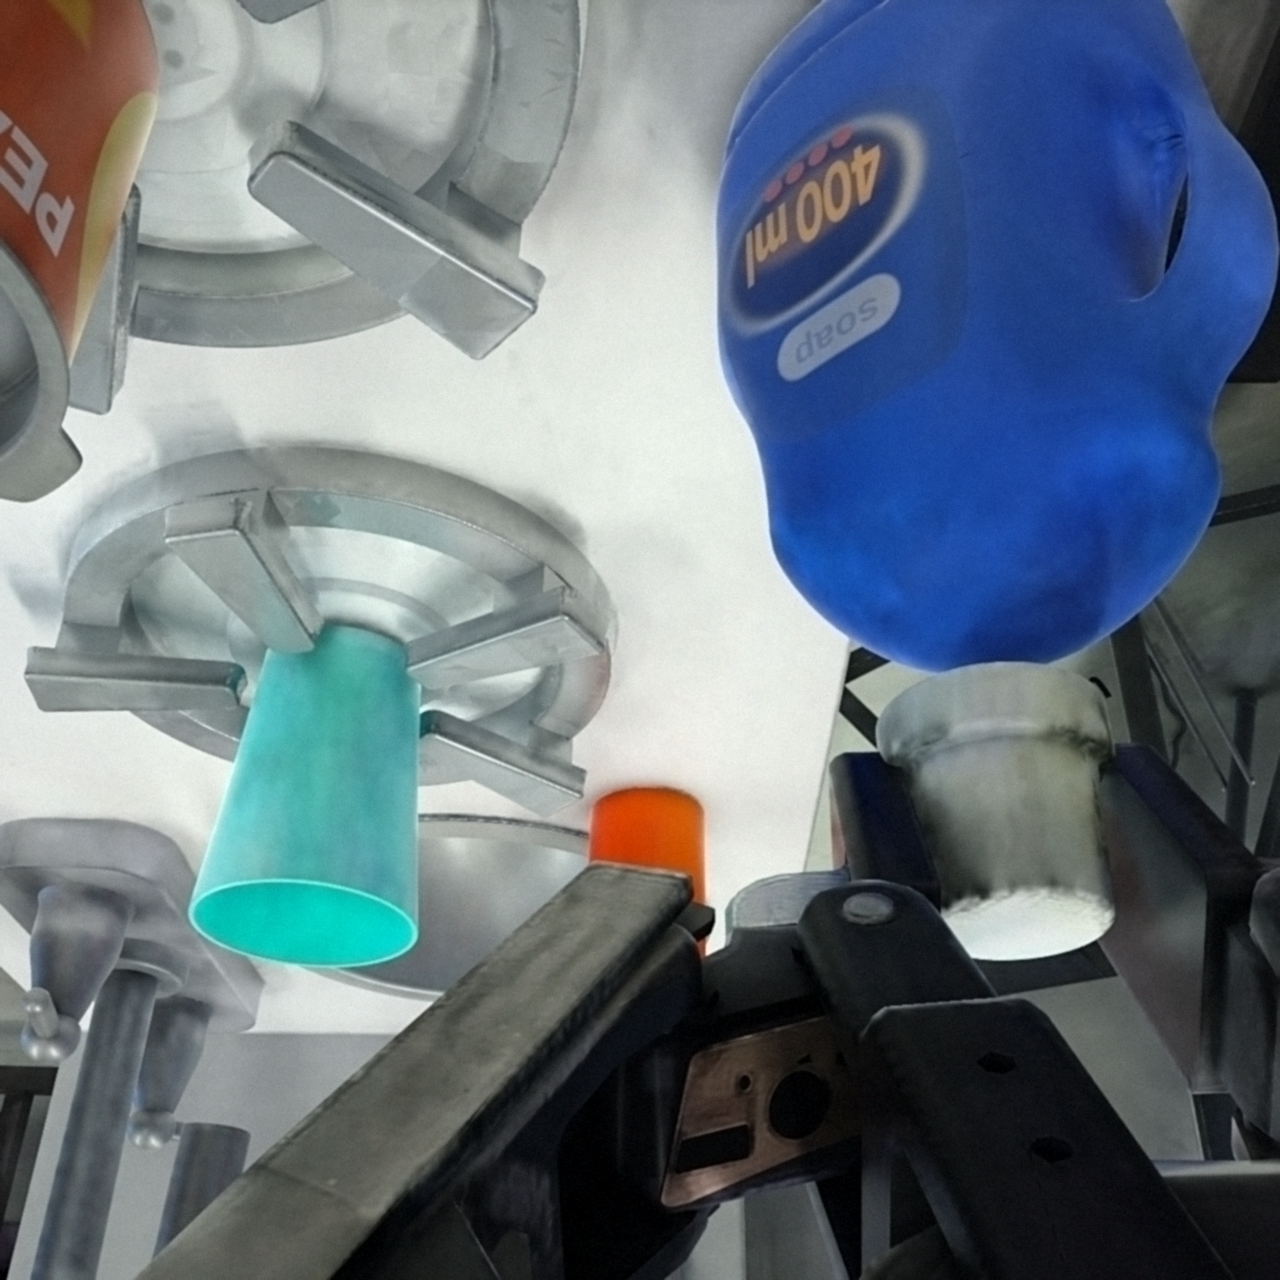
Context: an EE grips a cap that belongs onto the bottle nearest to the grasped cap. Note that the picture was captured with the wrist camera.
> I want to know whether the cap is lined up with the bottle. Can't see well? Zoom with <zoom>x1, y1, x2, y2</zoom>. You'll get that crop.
<zoom>710, 460, 1260, 1010</zoom>
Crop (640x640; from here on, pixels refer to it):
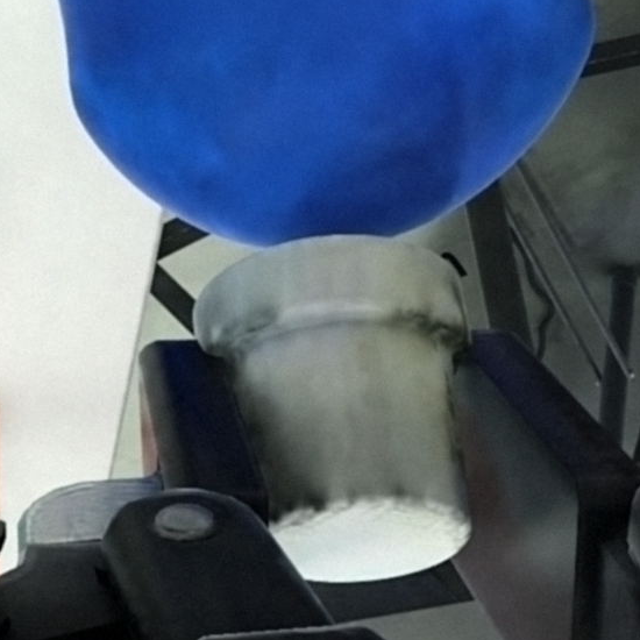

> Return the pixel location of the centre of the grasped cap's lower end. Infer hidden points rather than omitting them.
[324, 302]

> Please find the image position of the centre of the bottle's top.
[365, 210]

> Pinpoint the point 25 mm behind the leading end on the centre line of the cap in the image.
[360, 546]

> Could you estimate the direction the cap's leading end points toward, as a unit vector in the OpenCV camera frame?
[0.01, -0.84, 0.55]

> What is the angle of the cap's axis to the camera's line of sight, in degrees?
60.9°

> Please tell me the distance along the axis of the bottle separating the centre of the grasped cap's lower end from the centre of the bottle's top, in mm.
10 mm

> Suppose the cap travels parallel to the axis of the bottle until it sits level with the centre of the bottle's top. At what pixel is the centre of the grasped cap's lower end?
[313, 218]

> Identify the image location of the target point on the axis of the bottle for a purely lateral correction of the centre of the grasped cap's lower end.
[379, 295]

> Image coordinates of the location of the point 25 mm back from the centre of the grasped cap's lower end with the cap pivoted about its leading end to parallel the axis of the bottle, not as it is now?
[358, 545]

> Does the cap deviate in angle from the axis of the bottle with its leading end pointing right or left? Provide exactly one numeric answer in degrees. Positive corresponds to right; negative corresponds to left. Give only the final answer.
-0.3

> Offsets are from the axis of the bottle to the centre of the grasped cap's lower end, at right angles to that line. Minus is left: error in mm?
-5 mm

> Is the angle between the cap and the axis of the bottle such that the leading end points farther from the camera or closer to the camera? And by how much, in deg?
Closer, 0.7°

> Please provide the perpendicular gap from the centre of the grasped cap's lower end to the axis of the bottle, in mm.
5 mm
